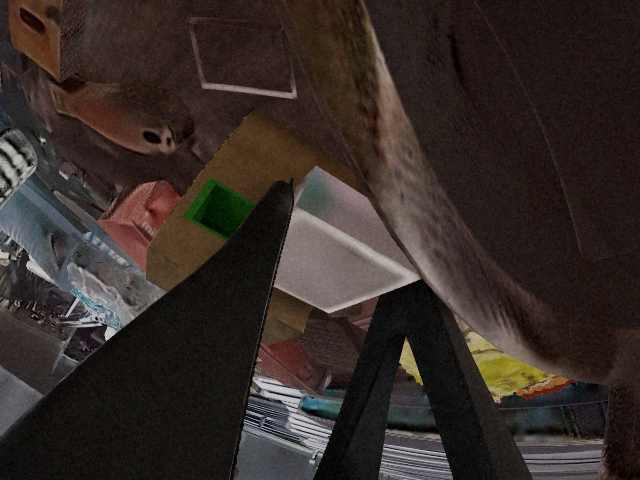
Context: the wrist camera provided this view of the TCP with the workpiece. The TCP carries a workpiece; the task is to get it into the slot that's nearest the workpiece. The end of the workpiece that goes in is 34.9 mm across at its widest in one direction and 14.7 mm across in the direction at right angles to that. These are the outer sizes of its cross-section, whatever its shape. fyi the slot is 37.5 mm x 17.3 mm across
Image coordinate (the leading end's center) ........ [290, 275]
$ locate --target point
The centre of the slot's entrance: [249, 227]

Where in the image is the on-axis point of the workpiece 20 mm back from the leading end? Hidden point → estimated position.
[320, 256]
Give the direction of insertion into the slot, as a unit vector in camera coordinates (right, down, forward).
[-0.48, 0.39, 0.79]
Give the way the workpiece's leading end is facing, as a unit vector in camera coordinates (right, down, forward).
[-0.49, 0.36, 0.79]
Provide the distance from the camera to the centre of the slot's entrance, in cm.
11.8 cm
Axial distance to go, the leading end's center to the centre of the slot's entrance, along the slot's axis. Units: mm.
6 mm
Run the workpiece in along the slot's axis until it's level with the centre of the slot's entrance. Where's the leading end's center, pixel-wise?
[283, 281]
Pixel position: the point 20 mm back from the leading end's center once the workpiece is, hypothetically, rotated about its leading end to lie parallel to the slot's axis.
[319, 254]
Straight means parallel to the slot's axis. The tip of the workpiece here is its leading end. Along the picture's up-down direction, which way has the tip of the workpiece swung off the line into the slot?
Upward
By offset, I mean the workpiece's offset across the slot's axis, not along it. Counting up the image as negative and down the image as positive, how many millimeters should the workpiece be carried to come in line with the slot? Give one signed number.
-17 mm
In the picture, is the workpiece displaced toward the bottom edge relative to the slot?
Yes
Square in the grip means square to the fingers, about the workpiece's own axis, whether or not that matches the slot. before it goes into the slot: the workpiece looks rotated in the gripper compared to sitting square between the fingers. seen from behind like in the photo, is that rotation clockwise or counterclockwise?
clockwise
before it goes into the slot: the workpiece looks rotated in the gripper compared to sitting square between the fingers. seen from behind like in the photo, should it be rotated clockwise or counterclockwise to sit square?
counterclockwise
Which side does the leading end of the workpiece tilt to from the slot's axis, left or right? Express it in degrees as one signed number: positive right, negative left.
-1
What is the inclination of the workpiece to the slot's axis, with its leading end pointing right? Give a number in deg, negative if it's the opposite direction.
-1
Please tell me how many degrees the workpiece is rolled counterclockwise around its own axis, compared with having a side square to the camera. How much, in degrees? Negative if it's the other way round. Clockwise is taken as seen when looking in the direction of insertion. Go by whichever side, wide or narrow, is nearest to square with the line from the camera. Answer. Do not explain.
30
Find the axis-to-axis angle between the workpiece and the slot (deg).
2
